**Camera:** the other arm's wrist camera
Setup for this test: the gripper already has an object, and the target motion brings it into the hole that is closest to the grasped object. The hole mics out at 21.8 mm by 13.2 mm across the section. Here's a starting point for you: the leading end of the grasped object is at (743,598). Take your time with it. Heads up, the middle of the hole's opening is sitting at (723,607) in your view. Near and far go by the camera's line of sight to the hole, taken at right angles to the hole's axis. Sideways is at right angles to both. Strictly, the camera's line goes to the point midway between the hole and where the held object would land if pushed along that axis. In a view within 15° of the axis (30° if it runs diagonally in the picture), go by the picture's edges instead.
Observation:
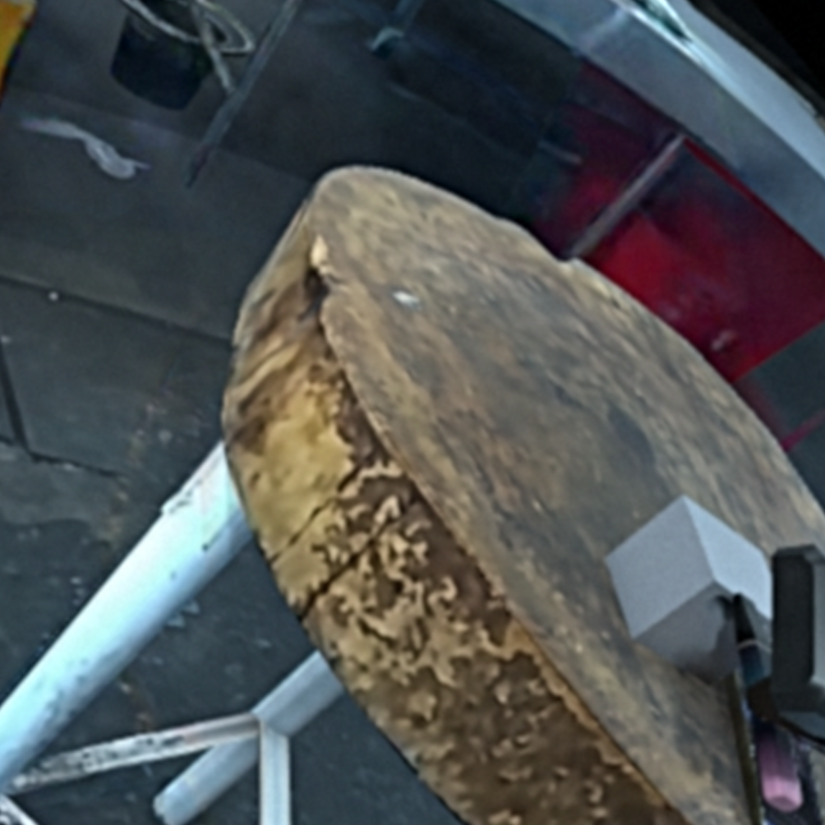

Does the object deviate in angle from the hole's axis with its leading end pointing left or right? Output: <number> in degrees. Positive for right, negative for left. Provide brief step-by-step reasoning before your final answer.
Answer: Leading end at (743,598)
50 mm back along its center line: (765,699)
If it were straight, that would be at (774,693)
The difference has a component of 10.2 px left
At about 1.94 px/mm, that's 10.2 / 1.94 = 5.3 mm
Its rear end leans asin(5.3 / 50) = 6° that way, so its leading end points right
=> 6

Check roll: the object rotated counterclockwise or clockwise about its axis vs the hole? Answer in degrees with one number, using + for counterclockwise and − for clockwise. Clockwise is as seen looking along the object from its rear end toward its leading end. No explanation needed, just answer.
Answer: 0
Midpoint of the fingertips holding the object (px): (760,709)
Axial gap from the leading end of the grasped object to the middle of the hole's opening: 0.8 mm
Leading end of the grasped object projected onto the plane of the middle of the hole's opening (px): (742,596)
